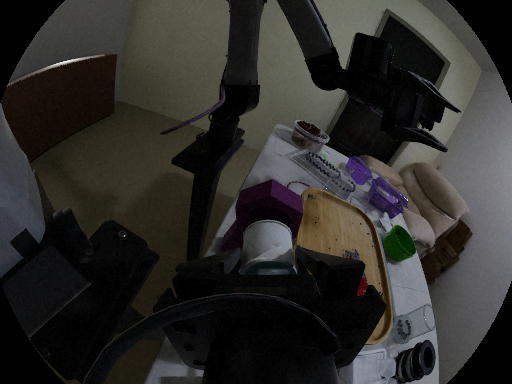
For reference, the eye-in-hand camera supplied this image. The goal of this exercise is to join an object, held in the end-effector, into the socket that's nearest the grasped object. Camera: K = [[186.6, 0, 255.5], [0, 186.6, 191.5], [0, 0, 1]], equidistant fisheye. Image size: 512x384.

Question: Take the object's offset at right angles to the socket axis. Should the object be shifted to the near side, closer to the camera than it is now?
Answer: No
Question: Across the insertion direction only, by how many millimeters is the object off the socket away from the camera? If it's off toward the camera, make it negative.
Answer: -5 mm
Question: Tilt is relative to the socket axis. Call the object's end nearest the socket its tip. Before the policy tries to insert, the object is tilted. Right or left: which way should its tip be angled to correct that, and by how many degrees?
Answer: Right, 5.4 degrees
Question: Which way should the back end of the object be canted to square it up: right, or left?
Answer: It should be canted left.
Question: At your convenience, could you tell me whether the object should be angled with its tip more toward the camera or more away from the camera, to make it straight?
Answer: Toward
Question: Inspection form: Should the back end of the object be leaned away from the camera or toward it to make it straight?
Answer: The back end should be leaned 5.6° away from the camera.
